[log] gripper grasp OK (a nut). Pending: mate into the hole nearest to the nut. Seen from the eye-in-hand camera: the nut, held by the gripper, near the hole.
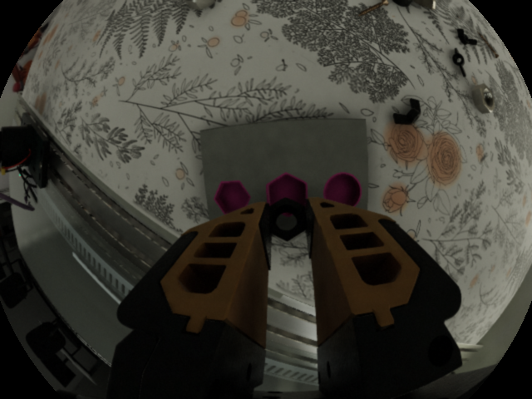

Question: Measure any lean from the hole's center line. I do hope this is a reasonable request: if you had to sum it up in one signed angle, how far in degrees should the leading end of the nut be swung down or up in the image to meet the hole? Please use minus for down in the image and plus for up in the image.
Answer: +31°
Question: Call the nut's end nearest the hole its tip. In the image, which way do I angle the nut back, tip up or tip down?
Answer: Tip up
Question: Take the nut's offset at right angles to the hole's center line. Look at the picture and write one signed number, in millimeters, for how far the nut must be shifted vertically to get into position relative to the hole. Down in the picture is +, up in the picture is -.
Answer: -10.4 mm
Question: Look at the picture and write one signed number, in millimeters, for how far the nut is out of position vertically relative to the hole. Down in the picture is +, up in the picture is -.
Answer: +10.4 mm
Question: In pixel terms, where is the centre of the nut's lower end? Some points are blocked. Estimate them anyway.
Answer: (286, 223)
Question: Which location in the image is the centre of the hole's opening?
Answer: (287, 195)
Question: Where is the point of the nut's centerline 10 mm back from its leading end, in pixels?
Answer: (286, 218)
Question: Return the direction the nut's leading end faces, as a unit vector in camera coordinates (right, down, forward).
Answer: [0.12, 0.33, 0.94]
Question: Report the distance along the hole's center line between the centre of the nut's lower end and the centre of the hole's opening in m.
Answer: Hard to tell when looking along the axis: probably 0.0130 to 0.0240 m. A look from the side would help.
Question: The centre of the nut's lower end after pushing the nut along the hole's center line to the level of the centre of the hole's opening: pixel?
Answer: (287, 213)
